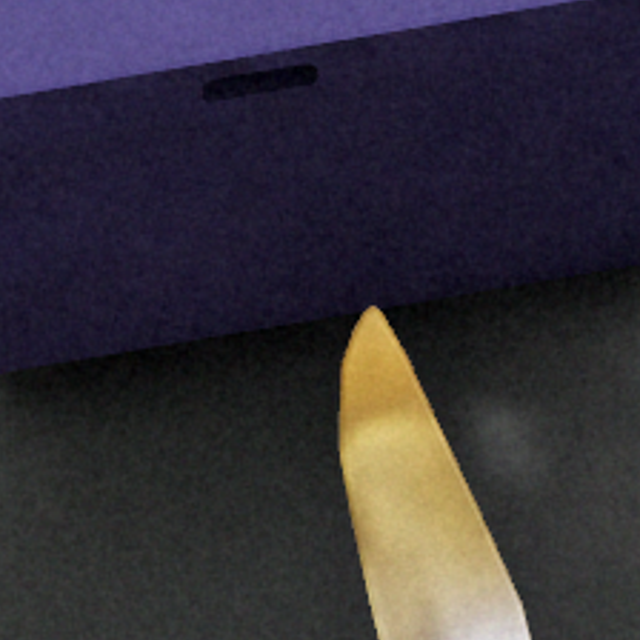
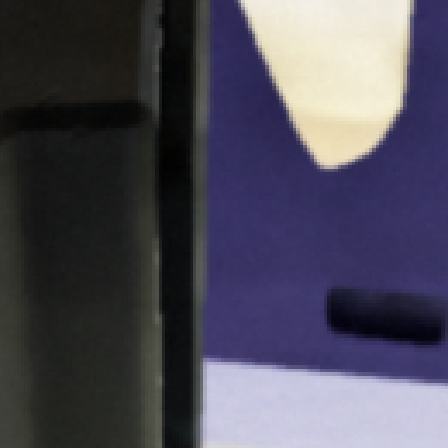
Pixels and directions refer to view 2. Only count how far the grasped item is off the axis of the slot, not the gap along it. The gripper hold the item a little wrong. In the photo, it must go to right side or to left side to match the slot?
Right side
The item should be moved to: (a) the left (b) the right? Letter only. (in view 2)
b
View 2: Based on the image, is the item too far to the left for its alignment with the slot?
Yes
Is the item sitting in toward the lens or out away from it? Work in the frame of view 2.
out
